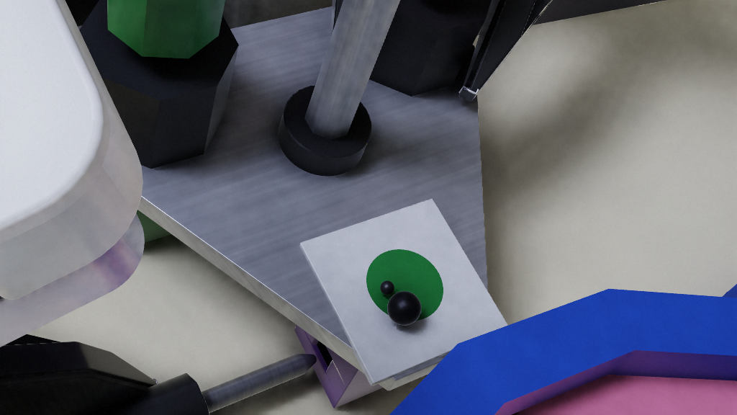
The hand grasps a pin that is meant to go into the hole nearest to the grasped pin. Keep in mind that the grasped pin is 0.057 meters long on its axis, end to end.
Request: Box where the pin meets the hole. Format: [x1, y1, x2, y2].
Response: [190, 245, 360, 415]
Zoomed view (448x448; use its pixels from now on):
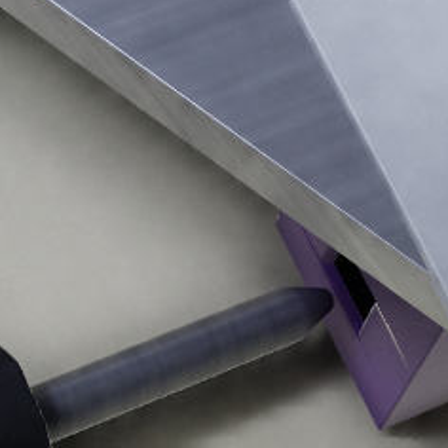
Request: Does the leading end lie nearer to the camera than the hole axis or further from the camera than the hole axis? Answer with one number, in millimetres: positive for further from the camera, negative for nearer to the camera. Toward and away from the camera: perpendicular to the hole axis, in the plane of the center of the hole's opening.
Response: 2
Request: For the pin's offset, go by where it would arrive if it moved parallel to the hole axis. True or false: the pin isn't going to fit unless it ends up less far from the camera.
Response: True
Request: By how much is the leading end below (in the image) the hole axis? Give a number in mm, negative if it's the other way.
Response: 1
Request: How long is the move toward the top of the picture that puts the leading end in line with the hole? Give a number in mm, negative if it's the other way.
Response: 1
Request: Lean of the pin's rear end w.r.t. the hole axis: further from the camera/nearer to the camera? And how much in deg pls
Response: 0°
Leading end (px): (330, 297)
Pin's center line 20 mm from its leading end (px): (124, 380)
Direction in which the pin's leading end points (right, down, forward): [0.85, -0.29, 0.44]
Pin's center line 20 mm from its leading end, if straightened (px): (123, 377)
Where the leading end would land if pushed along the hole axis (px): (345, 291)
